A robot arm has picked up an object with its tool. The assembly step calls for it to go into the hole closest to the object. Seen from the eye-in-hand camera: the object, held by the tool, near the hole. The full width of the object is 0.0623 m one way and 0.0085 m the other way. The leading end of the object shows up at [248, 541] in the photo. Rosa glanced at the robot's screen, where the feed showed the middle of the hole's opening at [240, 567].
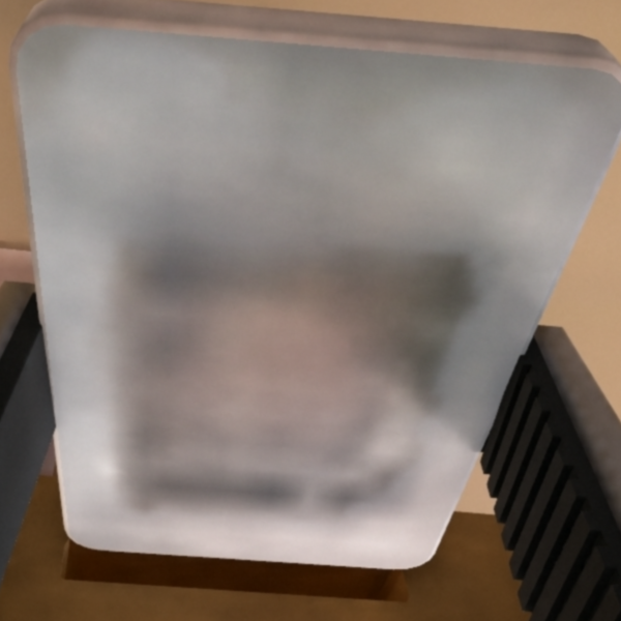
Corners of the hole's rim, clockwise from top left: [66, 532], [399, 557], [410, 602], [59, 579]
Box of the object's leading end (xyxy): [77, 509, 415, 573]
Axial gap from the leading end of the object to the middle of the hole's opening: 8.0 mm
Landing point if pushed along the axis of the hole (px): [239, 567]
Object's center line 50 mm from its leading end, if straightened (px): [322, 320]
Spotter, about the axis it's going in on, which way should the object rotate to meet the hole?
Counterclockwise
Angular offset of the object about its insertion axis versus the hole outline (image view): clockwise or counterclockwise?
clockwise
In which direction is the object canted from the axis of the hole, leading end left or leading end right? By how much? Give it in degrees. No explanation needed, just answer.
Right, 5.3 degrees
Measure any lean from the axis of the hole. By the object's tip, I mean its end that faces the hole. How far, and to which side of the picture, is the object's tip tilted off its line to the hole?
5.3° to the right
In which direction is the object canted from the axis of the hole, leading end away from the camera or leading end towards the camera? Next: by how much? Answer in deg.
Away, 6.5 degrees
